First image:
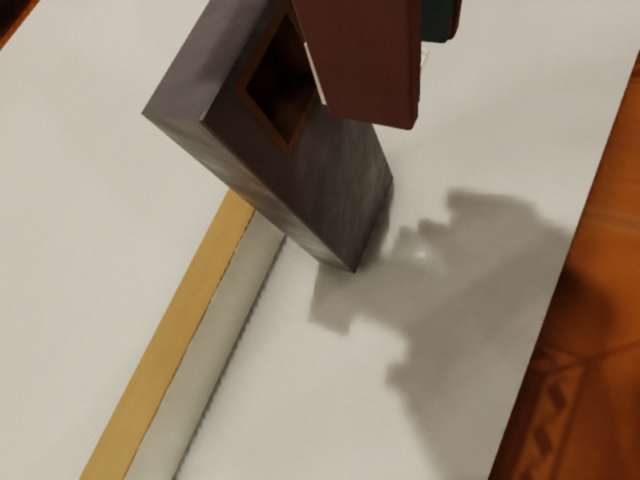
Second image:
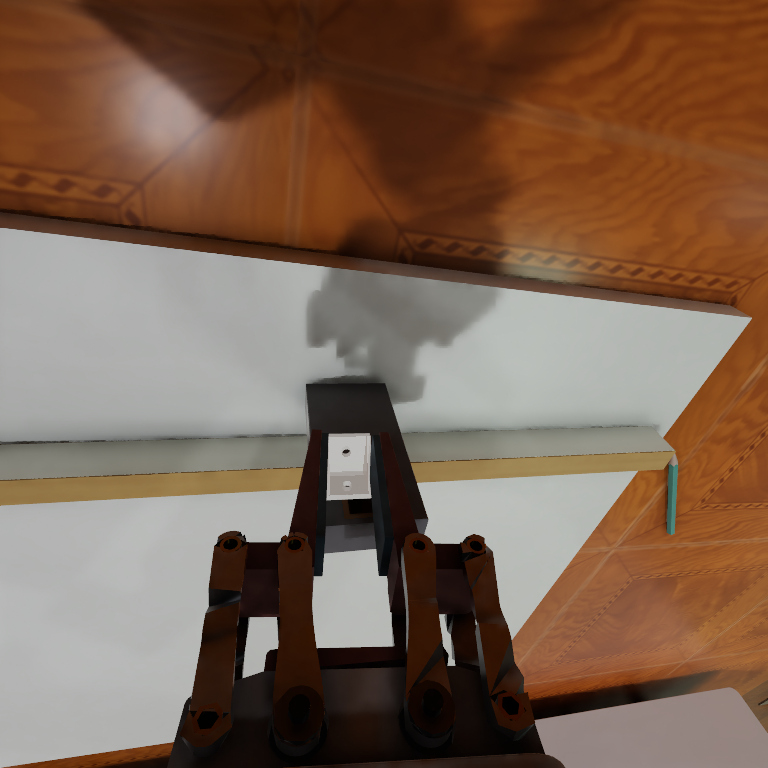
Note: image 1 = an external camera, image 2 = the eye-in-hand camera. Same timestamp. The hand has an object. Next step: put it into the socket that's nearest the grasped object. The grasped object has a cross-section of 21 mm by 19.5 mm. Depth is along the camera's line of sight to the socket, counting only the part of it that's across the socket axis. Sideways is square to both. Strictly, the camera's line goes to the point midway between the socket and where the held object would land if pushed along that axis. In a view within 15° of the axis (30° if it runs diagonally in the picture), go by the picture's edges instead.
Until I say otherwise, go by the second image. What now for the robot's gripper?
Swing the object's back end 11° toward the camera, pivoting on its leading end. Shift the object 11.9 mm right and 3.4 mm away from the camera. Then slide it straight in.
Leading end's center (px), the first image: (330, 44)
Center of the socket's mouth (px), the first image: (287, 83)
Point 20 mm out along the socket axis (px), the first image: (356, 86)
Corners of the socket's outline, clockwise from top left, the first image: (286, 12), (320, 79), (288, 145), (245, 88)
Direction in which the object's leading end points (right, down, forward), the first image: [-0.89, -0.33, 0.32]
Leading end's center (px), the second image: (346, 485)
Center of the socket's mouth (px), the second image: (370, 494)
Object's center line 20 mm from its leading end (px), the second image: (349, 449)
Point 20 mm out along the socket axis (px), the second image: (375, 465)
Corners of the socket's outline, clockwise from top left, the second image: (344, 478), (389, 476), (398, 510), (349, 514)
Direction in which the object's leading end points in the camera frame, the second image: [-0.11, 0.90, 0.42]
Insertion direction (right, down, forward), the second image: [-0.13, 0.81, 0.58]
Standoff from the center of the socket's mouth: 7.7 mm
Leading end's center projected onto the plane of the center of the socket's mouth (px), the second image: (345, 496)
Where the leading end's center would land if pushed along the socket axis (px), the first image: (306, 45)
